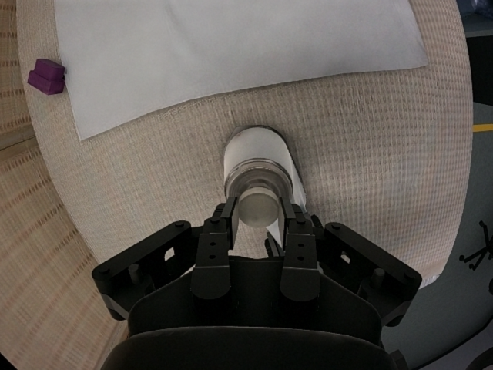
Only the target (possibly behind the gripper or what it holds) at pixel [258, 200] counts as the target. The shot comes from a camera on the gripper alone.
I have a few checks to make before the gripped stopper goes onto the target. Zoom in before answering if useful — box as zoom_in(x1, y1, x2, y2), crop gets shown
zoom_in(210, 150, 310, 250)
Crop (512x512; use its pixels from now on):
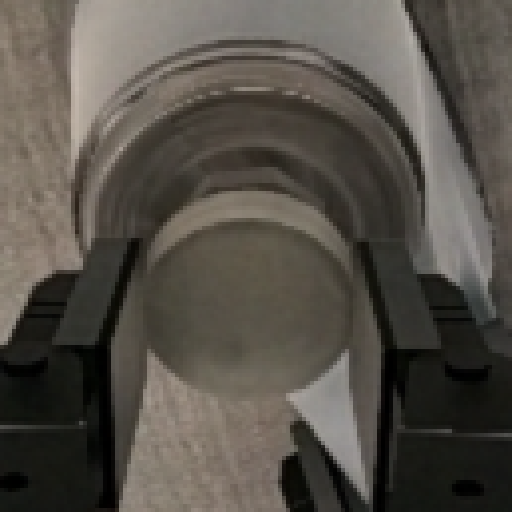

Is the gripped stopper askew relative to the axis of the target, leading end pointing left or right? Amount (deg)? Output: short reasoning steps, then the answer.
Leading end at (248, 283)
10 mm back along its center line: (248, 322)
If it were straight, that would be at (249, 319)
The difference has a component of 1.3 px left
At about 7.4 px/mm, that's 1.3 / 7.4 = 0.2 mm
Its tail end leans asin(0.2 / 10) = 1° that way, so its leading end points right
Answer: 1° right

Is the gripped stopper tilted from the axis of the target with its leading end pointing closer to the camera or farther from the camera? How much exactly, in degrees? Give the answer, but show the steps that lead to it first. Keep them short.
Leading end at (248, 283)
10 mm back along its center line: (248, 322)
If it were straight, that would be at (249, 319)
The difference has a component of 3.4 px farther from the camera
At about 6.36 px/mm, that's 3.4 / 6.36 = 0.5 mm
Its tail end leans asin(0.5 / 10) = 3° that way, so its leading end points closer to the camera
Answer: 3° closer

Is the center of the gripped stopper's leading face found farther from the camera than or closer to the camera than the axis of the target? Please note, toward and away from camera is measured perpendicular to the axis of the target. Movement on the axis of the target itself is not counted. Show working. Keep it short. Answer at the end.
Leading end at (248, 283), target at (250, 257)
Gap along the axis ≈ 4.9 mm
Pushed straight on, it lands at (248, 267)
Its miss has a component of 10.6 px farther from the camera
Scale that way ≈ 6.06 px/mm
Offset = 10.6 / 6.06 = 1.7 mm
Answer: Farther
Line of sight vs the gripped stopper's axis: 32°
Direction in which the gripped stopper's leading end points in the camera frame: [0.05, -0.45, 0.89]
